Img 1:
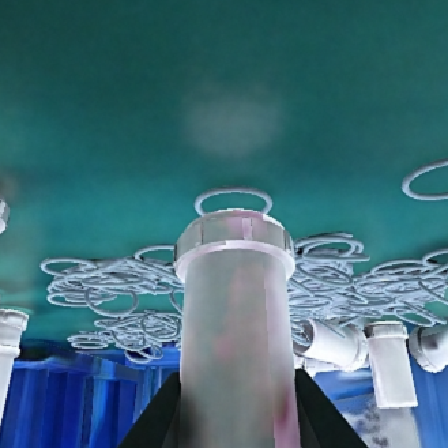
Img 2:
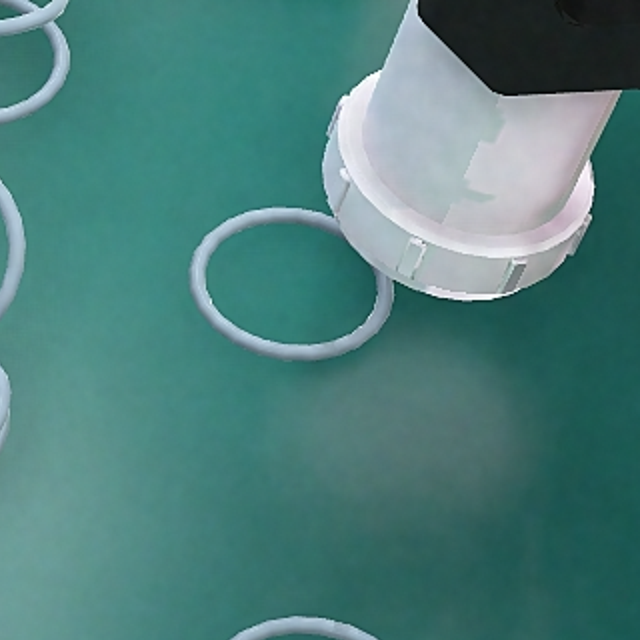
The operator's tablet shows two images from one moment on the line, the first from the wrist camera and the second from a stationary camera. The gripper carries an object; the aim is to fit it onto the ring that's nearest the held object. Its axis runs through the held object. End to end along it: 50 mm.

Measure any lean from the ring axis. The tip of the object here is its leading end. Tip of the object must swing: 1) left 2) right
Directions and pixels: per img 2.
2
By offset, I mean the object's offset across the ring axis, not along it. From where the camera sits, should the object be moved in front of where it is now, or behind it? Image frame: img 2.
behind
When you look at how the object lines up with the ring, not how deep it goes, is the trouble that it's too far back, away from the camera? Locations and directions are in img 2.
No
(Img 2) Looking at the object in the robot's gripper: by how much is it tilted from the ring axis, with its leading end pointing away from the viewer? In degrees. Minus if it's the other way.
0.1
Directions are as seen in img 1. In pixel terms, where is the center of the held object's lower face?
(234, 235)
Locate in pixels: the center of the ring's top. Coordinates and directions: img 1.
(233, 207)
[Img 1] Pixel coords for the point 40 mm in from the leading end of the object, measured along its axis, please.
(238, 405)
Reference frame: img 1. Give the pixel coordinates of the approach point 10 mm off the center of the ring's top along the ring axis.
(234, 238)
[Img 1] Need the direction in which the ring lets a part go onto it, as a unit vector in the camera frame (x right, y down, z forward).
[-0.03, -0.86, 0.51]
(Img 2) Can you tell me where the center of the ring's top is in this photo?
(292, 277)
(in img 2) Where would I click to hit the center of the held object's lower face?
(440, 215)
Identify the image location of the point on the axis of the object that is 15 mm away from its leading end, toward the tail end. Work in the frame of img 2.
(480, 124)
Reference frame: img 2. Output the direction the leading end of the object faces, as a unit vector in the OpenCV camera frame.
[-0.20, 0.61, 0.77]
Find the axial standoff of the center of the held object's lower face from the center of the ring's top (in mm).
15.1 mm
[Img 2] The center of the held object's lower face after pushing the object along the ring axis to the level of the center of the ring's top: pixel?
(421, 305)
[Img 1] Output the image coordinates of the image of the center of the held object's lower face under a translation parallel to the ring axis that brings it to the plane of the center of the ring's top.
(233, 184)
